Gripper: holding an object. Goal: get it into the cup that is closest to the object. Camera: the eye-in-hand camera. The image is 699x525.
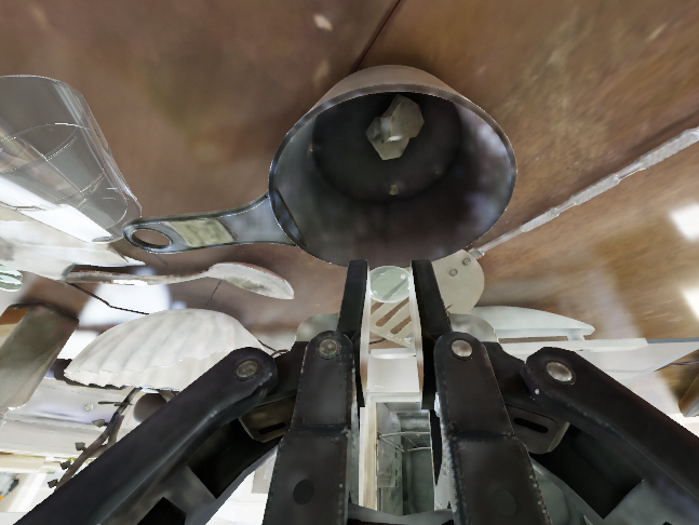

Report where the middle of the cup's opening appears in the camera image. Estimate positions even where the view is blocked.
[388, 207]
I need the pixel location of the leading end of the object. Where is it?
[388, 276]
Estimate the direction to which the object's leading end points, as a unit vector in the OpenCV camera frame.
[0.04, -0.81, 0.58]
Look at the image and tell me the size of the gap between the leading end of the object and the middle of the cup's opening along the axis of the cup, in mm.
20.5
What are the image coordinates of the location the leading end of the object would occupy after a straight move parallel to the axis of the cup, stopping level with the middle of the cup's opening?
[388, 236]
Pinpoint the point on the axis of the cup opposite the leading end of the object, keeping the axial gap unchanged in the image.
[388, 250]
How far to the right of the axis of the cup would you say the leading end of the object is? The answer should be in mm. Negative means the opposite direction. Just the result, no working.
-0.1
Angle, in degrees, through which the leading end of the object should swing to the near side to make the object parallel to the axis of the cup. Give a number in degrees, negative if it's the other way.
-1
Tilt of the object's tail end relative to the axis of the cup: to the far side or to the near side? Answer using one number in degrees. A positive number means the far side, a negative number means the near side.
1
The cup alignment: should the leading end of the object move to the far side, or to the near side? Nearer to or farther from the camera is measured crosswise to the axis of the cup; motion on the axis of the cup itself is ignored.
near side
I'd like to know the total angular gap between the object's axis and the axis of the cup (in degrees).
1
